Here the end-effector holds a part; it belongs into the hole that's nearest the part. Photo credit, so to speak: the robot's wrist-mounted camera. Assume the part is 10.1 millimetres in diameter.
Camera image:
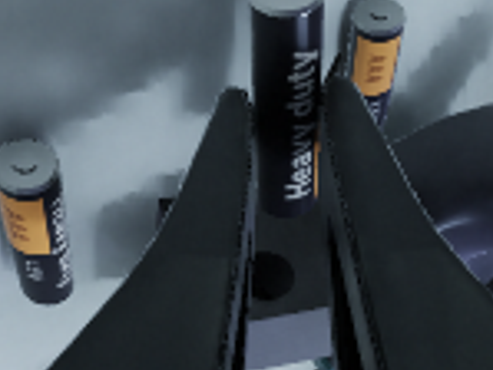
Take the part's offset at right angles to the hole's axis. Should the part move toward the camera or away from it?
toward
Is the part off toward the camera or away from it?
away
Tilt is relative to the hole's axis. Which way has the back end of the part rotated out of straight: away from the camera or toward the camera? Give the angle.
Away from the camera, 4°
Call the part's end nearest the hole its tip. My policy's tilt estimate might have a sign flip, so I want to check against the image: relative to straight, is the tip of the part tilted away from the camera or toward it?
The tip is tilted toward the camera.
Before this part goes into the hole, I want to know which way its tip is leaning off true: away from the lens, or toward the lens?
Toward the lens
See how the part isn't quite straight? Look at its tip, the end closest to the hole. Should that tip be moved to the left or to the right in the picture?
Left
